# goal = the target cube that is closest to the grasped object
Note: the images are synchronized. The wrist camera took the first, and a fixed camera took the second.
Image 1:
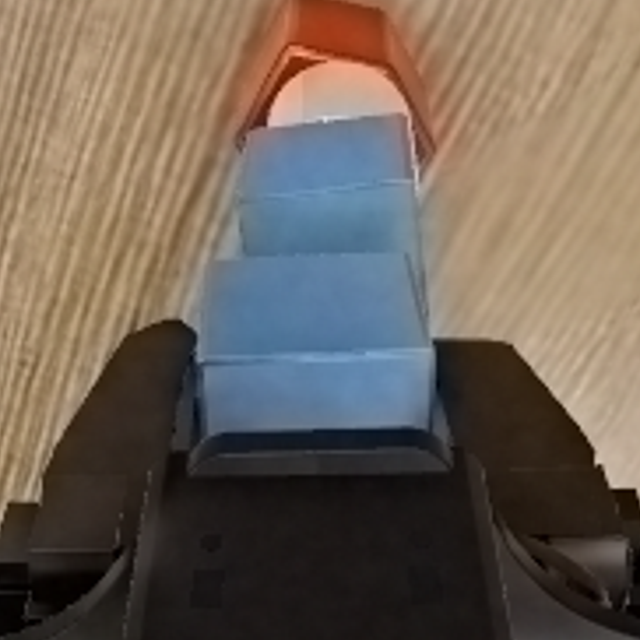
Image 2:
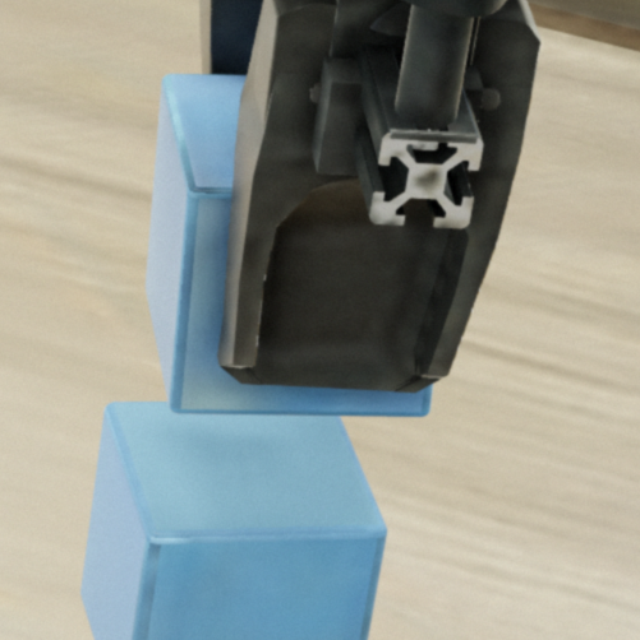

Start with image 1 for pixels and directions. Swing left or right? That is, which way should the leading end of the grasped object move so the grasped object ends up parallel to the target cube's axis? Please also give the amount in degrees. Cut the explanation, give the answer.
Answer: Right, 3 degrees

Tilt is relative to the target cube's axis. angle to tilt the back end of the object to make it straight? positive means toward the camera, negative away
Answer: -2°

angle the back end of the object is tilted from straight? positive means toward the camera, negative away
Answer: +2°

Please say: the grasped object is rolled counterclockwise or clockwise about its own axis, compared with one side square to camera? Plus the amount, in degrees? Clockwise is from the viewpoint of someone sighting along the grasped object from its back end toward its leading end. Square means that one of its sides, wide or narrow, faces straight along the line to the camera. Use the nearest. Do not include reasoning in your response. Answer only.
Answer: Clockwise, 2 degrees

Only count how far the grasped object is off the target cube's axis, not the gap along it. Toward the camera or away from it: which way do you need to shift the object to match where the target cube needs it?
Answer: Toward

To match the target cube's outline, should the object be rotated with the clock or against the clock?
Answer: against

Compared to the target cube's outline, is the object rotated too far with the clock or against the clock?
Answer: with

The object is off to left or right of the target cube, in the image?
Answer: Left

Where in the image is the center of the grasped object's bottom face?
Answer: [311, 344]

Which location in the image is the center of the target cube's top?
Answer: [335, 272]

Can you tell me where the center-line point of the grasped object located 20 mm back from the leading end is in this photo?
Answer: [316, 418]

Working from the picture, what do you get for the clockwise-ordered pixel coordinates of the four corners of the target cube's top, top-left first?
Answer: [232, 200], [416, 179], [433, 341], [261, 359]

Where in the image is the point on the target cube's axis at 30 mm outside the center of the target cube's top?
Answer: [335, 376]

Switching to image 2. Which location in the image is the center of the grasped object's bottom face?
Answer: [284, 352]

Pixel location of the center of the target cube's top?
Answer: [244, 463]

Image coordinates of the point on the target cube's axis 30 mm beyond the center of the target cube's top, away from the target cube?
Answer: [277, 251]

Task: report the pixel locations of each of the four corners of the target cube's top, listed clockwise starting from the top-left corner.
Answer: [101, 398], [335, 393], [392, 530], [148, 537]

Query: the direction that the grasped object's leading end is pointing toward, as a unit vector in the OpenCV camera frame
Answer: [-0.08, 0.86, 0.50]

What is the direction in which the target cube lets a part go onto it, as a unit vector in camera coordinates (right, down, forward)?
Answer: [-0.12, 0.83, 0.54]

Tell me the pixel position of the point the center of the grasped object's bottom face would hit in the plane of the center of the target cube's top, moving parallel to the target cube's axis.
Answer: [263, 481]

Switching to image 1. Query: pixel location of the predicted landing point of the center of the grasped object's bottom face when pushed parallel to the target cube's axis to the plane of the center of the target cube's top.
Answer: [313, 283]

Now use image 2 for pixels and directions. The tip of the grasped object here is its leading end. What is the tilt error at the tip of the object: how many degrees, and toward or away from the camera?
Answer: 3° toward the camera

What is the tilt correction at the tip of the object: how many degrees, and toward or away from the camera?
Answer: 3° away from the camera

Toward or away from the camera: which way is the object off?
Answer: Toward the camera

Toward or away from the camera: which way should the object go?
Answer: Away from the camera
